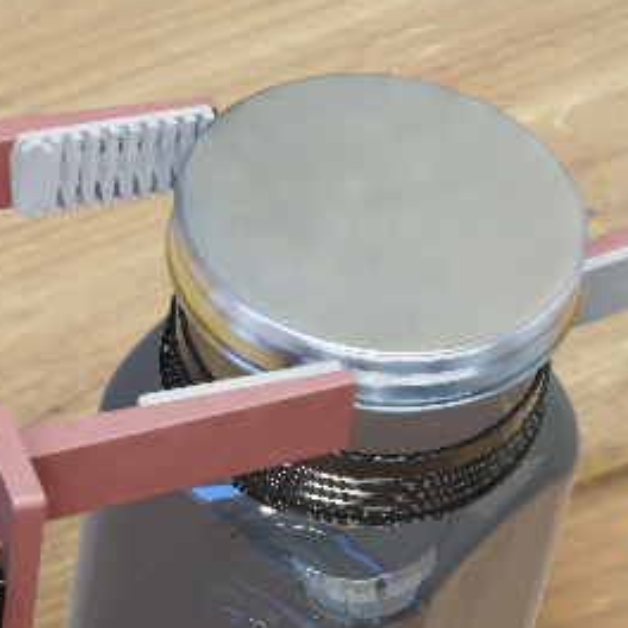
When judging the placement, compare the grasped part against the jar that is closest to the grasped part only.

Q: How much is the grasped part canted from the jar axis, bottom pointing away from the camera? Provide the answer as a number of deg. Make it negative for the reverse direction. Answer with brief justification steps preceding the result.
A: Bottom at (370, 266)
10 mm back along its center line: (376, 230)
If it were straight, that would be at (378, 232)
The difference has a component of 2.1 px further from the camera
At about 3.64 px/mm, that's 2.1 / 3.64 = 0.6 mm
Its rear end leans asin(0.6 / 10) = 3° that way, so its bottom points nearer to the camera
Answer: -3

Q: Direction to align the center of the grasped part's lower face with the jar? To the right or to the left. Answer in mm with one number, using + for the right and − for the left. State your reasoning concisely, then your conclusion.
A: Bottom at (370, 266), jar at (366, 314)
Gap along the axis ≈ 13.8 mm
Pushed straight on, it lands at (361, 312)
Its miss has a component of 5.2 px to the left
Scale that way ≈ 4.95 px/mm
Offset = 5.2 / 4.95 = 1.1 mm
Answer: +1.1

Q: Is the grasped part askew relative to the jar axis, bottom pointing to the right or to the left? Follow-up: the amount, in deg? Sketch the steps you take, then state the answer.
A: Bottom at (370, 266)
10 mm back along its center line: (376, 230)
If it were straight, that would be at (378, 232)
The difference has a component of 1.7 px to the left
At about 5.05 px/mm, that's 1.7 / 5.05 = 0.3 mm
Its rear end leans asin(0.3 / 10) = 2° that way, so its bottom points to the right
Answer: Right, 2°
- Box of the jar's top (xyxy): [180, 176, 551, 459]
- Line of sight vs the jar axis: 43°
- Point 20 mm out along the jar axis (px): (380, 247)
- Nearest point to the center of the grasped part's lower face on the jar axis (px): (375, 268)
